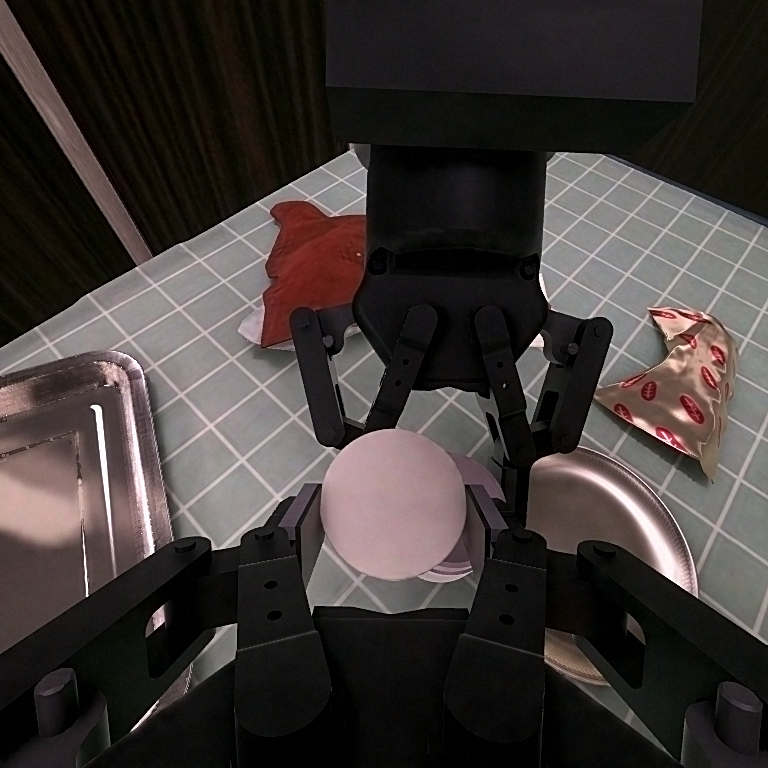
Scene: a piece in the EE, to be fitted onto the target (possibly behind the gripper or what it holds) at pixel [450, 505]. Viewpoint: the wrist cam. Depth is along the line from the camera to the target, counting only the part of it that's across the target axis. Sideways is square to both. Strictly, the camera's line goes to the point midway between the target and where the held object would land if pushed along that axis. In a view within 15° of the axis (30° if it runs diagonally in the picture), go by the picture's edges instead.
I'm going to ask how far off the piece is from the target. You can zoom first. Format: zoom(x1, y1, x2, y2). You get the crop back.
zoom(240, 300, 640, 700)
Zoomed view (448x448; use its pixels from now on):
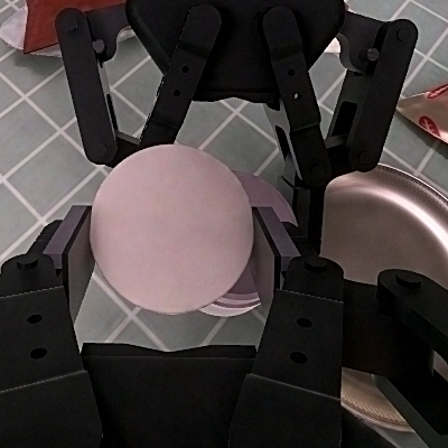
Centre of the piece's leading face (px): (171, 228)
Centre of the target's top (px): (235, 230)
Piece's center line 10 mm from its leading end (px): (171, 222)
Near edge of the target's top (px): (209, 293)
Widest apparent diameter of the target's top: 136 px
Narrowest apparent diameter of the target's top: 123 px
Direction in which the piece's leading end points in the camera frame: [0.03, 0.45, 0.89]
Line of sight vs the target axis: 18 degrees
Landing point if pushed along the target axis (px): (170, 231)
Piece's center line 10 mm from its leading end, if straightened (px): (173, 220)

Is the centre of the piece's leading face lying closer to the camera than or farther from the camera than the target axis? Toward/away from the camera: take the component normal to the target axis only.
Closer

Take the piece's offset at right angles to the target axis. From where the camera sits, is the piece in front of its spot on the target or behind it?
in front

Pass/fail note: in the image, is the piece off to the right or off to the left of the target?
Off to the left

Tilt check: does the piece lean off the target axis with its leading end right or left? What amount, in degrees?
Right, 1 degree

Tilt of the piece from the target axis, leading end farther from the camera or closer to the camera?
Farther

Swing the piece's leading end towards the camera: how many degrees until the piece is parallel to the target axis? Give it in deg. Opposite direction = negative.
6
